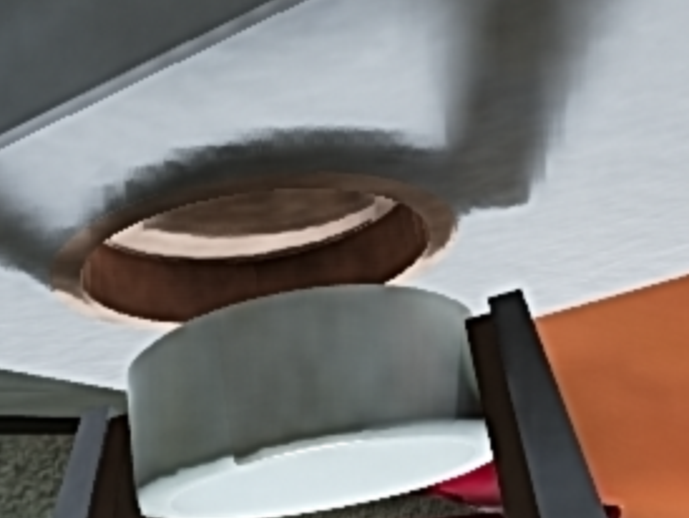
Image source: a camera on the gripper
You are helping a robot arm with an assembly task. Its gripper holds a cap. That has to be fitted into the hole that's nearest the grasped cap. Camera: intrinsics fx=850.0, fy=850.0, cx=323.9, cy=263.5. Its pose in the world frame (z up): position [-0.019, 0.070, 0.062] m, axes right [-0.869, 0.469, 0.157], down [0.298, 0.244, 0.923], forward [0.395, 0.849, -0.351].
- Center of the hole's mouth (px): (259, 267)
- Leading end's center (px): (302, 351)
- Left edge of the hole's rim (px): (86, 293)
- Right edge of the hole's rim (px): (428, 243)
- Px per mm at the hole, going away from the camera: 2.9
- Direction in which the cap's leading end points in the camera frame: [-0.17, -0.90, 0.40]
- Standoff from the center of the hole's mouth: 11 mm
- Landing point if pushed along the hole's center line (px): (289, 263)
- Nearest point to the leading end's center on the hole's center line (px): (271, 356)
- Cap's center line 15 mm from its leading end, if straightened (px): (322, 478)
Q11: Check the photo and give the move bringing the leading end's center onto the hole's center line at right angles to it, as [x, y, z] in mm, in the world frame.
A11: [3.3, -1.7, 0.0]
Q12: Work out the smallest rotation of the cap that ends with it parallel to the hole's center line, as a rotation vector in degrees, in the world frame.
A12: [-2, 2, 0]
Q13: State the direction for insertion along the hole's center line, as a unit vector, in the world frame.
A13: [0.00, 0.00, -1.00]
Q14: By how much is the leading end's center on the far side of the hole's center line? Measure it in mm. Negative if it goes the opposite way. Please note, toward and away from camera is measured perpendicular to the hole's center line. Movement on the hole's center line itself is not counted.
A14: 0
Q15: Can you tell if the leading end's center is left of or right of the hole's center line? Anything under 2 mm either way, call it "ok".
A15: Right
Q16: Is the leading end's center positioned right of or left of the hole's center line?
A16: Right
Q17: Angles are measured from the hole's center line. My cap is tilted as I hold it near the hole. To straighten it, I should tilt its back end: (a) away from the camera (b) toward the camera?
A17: a
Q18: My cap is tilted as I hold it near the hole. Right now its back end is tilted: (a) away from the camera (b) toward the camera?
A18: b
